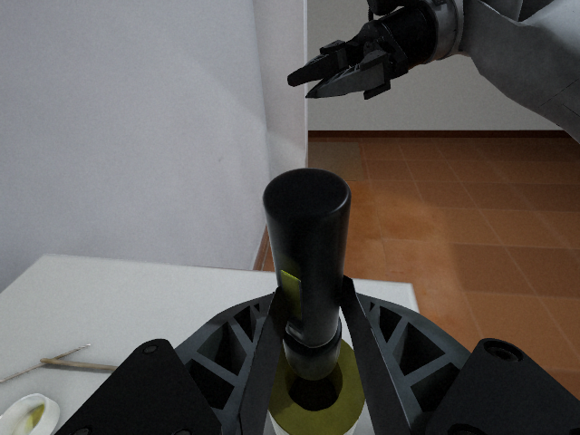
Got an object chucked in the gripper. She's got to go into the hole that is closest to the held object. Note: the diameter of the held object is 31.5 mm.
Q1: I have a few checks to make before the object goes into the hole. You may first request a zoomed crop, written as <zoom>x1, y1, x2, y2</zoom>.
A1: <zoom>180, 180, 430, 430</zoom>
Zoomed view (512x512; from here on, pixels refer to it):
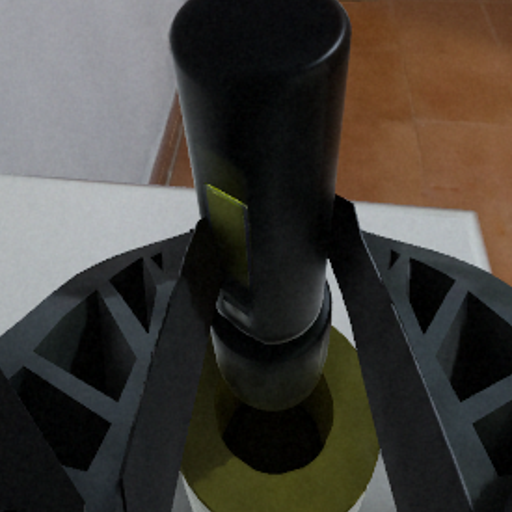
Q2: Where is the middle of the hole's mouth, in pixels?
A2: (273,403)
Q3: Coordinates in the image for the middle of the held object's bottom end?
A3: (270,352)
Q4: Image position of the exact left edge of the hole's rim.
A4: (214,399)
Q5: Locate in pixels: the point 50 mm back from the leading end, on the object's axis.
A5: (267,265)
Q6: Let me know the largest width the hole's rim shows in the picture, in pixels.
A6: 132 px
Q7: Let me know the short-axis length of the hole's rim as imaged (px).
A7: 117 px
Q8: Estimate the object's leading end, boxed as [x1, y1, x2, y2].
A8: [217, 301, 323, 412]
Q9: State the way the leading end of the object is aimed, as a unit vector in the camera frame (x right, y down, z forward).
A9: [0.07, 0.73, 0.67]
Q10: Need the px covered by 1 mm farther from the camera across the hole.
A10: 3.9
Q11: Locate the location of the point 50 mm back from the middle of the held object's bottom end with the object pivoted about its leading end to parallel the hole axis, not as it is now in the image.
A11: (271,256)
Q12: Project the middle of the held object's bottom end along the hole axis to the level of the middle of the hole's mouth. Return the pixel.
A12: (270,361)
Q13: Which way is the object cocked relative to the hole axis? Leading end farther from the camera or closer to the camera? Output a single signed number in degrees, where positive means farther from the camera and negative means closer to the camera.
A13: 3
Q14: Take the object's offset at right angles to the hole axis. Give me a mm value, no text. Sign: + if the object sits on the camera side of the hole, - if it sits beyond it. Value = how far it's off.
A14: -11.2
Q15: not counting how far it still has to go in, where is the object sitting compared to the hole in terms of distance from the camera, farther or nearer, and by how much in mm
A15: farther, 11.2 mm
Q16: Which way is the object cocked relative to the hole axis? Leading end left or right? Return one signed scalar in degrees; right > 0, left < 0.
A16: 1
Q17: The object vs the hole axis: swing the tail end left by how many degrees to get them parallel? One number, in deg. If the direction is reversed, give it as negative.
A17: -1
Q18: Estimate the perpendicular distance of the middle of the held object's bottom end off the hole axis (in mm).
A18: 11.2 mm
